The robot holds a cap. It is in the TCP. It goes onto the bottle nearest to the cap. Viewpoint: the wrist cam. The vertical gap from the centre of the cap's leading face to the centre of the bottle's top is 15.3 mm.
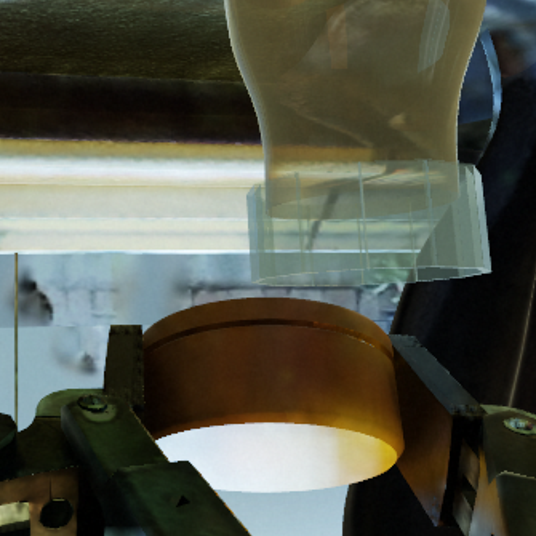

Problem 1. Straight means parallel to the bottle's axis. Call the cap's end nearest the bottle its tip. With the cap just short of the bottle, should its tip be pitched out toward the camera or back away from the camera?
Out toward the camera

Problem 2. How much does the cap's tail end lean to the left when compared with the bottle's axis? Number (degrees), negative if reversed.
-2

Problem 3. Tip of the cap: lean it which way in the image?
Right

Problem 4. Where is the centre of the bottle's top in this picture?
[365, 277]

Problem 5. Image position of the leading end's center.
[258, 352]

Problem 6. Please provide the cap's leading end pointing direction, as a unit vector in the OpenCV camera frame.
[0.06, -0.83, 0.55]

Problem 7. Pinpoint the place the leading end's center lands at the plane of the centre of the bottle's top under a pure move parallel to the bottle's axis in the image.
[254, 282]

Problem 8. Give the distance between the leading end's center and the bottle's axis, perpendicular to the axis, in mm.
23.4
